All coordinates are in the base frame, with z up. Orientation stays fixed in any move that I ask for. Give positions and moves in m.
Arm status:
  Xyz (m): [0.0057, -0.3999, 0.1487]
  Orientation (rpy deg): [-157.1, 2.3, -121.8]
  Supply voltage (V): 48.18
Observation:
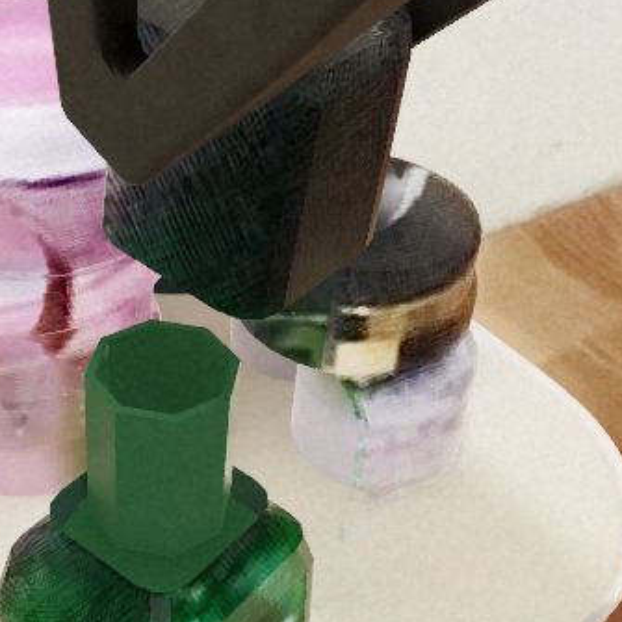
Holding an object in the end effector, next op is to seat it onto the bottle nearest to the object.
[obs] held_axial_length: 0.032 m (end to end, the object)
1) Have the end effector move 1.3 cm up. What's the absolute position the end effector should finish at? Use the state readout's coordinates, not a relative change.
[0.0057, -0.3999, 0.1617]

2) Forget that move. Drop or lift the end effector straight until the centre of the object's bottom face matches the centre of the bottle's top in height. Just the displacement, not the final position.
[0.0000, 0.0000, -0.0287]

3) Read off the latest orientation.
[-157.1, 2.3, -121.8]
